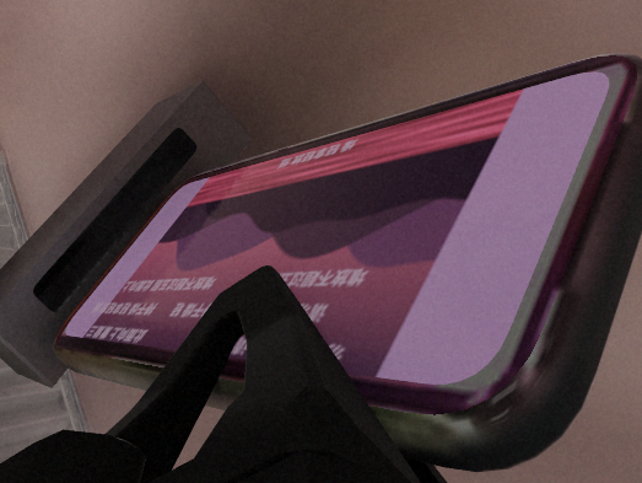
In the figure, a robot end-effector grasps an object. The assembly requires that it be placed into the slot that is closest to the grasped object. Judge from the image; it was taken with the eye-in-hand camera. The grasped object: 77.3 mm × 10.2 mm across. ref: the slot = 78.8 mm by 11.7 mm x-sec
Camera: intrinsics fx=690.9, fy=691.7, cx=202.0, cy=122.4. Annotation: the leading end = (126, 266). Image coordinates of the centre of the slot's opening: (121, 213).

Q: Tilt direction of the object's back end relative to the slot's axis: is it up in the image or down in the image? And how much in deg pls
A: Up, 1°
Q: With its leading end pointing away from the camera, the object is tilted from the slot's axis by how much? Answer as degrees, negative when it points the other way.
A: -1
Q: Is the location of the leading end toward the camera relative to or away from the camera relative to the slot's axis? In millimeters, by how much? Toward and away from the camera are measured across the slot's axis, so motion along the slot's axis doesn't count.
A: Toward, 1 mm
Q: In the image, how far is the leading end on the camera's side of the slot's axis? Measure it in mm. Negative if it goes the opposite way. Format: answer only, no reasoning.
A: +1
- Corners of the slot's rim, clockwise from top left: (178, 124), (199, 147), (55, 315), (29, 290)
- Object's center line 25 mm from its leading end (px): (160, 262)
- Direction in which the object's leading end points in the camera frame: [-0.51, 0.21, 0.84]
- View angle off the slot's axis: 24°
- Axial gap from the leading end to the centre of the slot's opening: 1 mm
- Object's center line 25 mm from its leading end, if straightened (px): (159, 264)
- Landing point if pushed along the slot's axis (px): (125, 266)
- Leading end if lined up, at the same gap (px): (122, 212)
